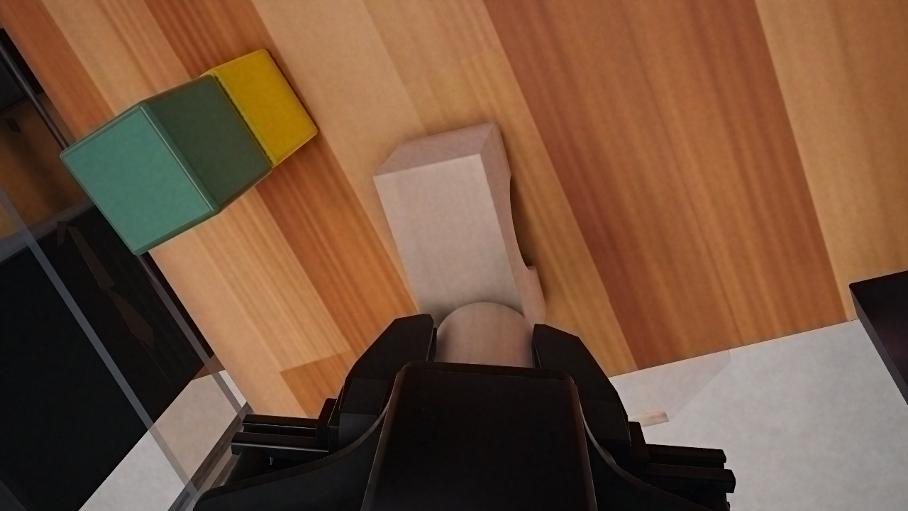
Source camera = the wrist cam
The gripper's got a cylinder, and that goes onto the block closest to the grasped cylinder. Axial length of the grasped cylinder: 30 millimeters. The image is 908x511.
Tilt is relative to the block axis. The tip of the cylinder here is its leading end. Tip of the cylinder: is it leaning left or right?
Left.

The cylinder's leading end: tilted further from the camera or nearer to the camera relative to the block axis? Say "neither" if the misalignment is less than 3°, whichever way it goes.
Further

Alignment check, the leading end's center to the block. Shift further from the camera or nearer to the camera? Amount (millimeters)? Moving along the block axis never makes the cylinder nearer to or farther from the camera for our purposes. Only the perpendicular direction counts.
17.3 mm nearer

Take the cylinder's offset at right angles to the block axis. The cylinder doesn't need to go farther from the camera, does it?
No, it doesn't.

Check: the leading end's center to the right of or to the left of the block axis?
Right

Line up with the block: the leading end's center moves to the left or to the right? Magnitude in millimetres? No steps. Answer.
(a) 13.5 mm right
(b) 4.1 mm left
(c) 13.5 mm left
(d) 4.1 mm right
c
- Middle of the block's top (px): (457, 272)
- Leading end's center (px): (485, 347)
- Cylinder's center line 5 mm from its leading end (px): (485, 357)
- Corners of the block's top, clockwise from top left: (370, 176), (480, 152), (538, 361), (439, 373)
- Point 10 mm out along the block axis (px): (450, 291)
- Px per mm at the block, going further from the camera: 3.3
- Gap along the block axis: 3.7 mm
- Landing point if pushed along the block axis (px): (487, 340)
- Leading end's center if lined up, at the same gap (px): (455, 279)
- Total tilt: 9°
